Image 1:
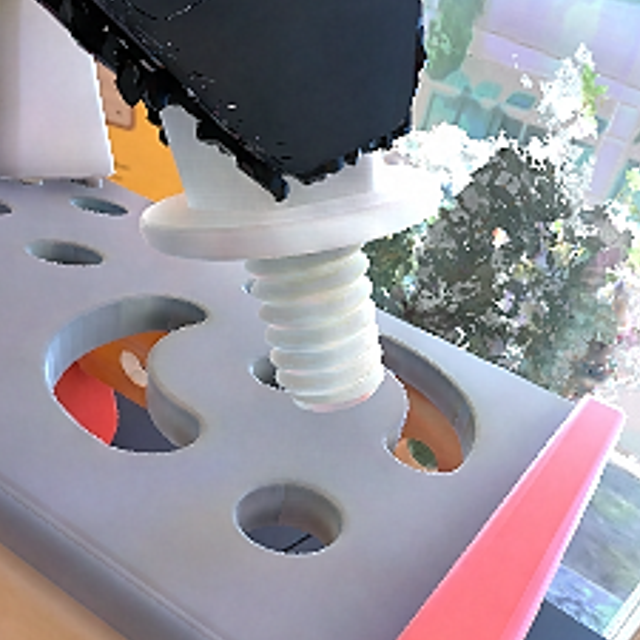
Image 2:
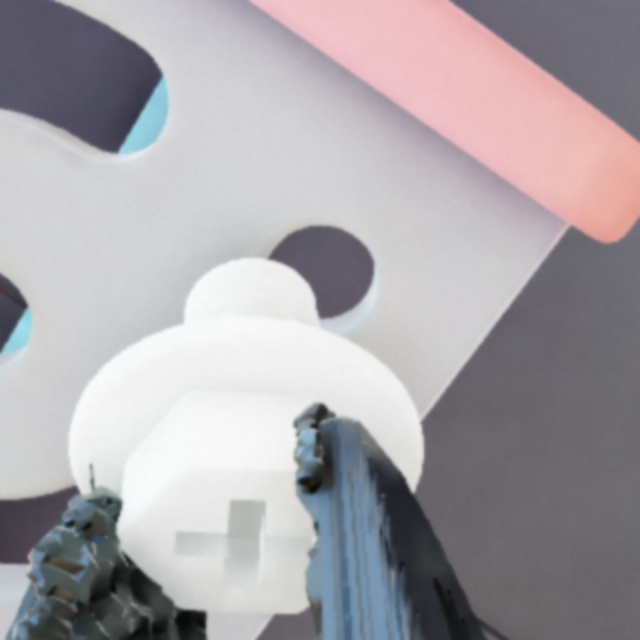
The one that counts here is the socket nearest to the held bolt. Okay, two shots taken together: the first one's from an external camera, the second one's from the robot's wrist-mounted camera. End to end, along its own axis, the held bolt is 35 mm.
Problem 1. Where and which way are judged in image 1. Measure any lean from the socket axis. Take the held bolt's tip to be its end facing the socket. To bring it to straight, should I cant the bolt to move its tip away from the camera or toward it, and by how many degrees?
Tip toward the camera, 3.5°

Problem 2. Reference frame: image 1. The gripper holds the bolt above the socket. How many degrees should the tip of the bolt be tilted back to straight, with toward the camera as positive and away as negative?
+3.5°

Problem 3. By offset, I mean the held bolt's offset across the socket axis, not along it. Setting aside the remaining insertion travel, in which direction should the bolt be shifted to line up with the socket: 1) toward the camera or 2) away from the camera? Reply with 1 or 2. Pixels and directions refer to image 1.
1

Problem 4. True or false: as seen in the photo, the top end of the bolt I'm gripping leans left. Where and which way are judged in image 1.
True

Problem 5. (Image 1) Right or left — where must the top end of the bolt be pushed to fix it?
It must be pushed to the right.

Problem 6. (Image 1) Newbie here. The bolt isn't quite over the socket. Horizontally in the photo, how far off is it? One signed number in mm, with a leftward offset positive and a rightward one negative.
-2.5 mm
